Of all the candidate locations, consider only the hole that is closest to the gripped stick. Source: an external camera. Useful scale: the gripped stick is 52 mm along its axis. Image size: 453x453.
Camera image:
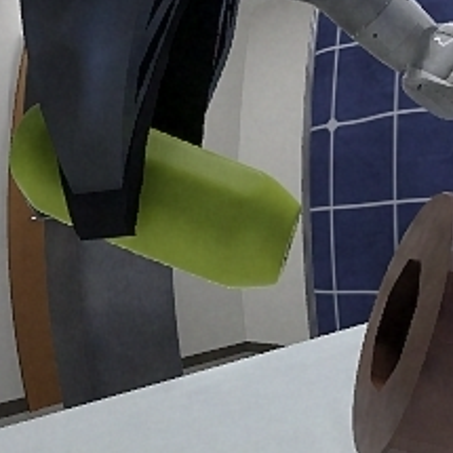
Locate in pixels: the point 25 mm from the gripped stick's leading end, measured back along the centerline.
(152, 194)
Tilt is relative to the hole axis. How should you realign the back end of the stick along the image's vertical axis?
Tilt it up
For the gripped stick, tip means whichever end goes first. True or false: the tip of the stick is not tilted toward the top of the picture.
False
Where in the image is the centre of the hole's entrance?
(393, 322)
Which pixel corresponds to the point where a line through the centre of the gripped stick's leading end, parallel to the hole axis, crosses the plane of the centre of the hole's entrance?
(394, 285)
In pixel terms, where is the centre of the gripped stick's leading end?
(289, 245)
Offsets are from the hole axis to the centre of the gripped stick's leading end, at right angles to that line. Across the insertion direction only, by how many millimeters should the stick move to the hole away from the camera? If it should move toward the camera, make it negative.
-8.1 mm
